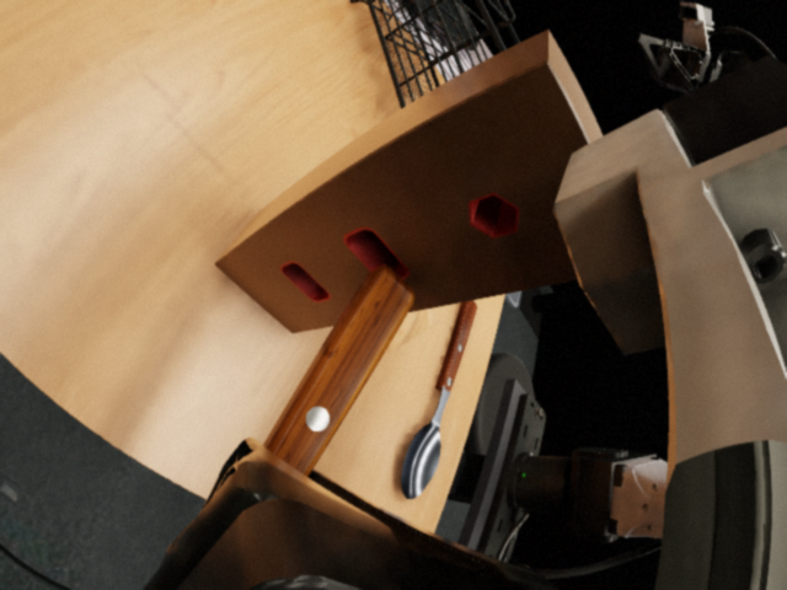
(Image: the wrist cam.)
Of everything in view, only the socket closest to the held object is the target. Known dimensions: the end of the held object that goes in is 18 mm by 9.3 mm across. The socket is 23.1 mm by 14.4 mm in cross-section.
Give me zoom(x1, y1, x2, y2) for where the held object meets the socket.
zoom(290, 160, 550, 420)
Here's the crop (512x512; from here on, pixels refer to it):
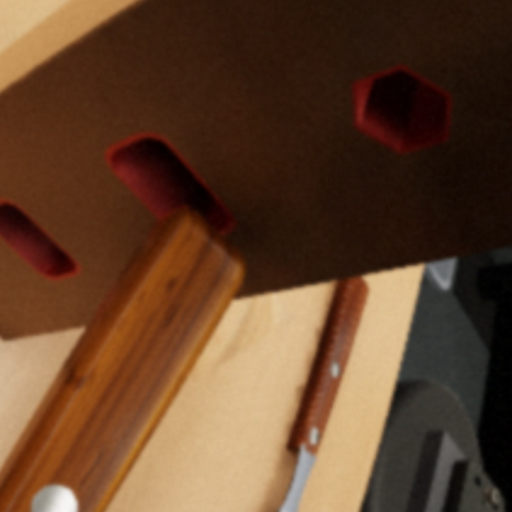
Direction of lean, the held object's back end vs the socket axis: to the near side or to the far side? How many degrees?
far side, 5°
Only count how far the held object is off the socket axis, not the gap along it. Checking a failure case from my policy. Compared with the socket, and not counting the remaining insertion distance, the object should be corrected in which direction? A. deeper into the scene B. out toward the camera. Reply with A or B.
B
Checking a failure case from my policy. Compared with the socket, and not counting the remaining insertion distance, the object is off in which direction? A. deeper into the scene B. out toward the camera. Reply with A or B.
A
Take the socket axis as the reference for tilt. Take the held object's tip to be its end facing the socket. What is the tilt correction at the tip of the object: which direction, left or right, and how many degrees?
Left, 4°
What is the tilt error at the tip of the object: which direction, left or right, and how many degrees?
Right, 4°
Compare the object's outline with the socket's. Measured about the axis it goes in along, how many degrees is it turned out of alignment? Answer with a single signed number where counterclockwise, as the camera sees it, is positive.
+10 degrees
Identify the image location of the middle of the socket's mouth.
(170,190)
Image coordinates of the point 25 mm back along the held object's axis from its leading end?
(142,344)
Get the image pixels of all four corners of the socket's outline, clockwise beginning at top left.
(102,156), (156,132), (238,225), (182,241)
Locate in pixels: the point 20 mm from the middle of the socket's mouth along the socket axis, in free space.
(122,275)
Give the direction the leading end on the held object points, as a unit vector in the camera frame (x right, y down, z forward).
[0.45, -0.75, 0.49]
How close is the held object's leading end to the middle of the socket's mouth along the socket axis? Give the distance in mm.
3 mm
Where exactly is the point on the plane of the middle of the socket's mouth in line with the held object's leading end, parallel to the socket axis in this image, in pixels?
(216,221)
